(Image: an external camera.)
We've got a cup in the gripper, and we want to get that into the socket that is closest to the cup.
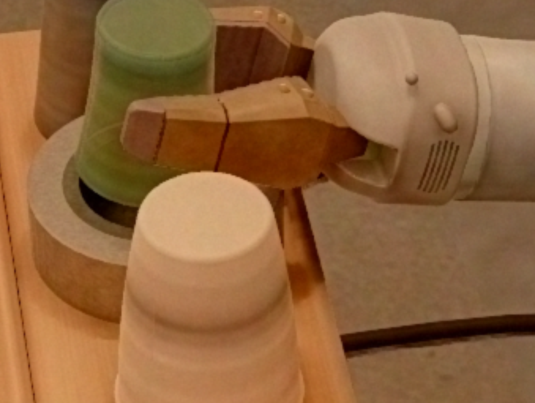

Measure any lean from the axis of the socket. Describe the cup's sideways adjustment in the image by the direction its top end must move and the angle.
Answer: Left, 5°

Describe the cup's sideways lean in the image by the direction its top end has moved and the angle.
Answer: Right, 5°

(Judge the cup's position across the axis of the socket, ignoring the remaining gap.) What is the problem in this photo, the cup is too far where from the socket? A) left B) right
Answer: A

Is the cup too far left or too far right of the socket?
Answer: left

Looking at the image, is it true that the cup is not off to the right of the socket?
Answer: Yes

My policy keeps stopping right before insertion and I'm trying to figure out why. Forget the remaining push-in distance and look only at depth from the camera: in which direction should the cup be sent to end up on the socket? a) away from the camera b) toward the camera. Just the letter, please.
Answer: b

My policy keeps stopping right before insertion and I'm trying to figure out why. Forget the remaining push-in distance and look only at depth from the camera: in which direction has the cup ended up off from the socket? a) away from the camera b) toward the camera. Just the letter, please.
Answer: a
